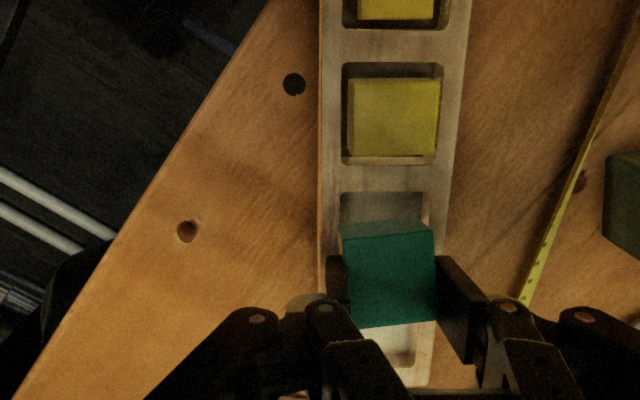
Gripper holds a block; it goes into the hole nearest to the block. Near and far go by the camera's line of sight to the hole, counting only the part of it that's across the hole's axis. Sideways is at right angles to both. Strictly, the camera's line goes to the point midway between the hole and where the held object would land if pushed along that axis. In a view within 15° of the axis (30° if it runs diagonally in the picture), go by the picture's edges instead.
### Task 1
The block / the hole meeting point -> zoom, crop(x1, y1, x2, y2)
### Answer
crop(310, 140, 490, 320)
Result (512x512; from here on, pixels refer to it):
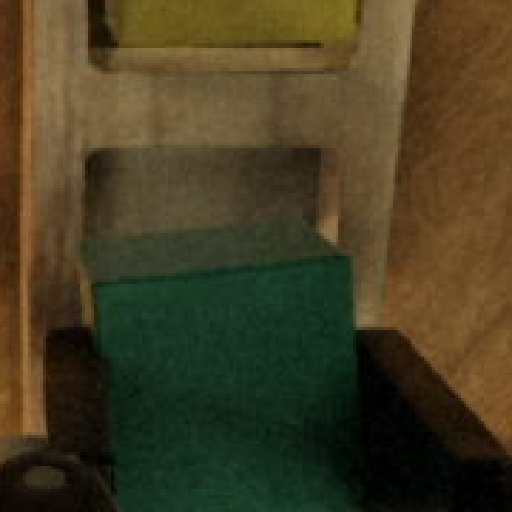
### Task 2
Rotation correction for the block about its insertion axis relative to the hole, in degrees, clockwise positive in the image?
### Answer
+6.2
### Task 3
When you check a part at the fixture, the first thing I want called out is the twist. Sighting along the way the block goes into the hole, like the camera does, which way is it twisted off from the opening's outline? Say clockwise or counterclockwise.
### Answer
counterclockwise
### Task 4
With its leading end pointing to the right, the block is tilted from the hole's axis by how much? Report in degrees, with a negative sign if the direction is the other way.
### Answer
-4.1
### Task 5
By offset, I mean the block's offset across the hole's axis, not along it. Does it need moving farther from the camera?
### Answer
No.
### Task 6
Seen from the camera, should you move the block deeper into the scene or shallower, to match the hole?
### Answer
Shallower
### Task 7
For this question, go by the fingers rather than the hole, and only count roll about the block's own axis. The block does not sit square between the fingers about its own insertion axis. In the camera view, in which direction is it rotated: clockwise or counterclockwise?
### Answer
Counterclockwise
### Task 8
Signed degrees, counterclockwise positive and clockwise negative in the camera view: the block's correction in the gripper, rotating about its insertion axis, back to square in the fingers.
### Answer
-6.7°
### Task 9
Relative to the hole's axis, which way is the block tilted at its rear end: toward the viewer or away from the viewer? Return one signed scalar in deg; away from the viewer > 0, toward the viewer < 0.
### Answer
-9.9
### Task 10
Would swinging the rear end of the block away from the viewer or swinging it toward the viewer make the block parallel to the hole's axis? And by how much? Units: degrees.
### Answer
Away, 9.9 deg
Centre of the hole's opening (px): (208, 272)
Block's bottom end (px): (198, 343)
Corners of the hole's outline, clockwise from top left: (84, 147), (348, 146), (323, 387), (77, 389)
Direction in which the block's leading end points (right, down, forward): [-0.04, -0.17, 0.98]
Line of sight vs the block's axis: 20.3 deg
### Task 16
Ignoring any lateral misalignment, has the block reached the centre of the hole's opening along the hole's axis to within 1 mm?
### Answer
No
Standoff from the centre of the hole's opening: 11.2 mm
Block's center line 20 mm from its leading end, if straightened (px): (224, 419)
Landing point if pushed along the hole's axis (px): (186, 307)
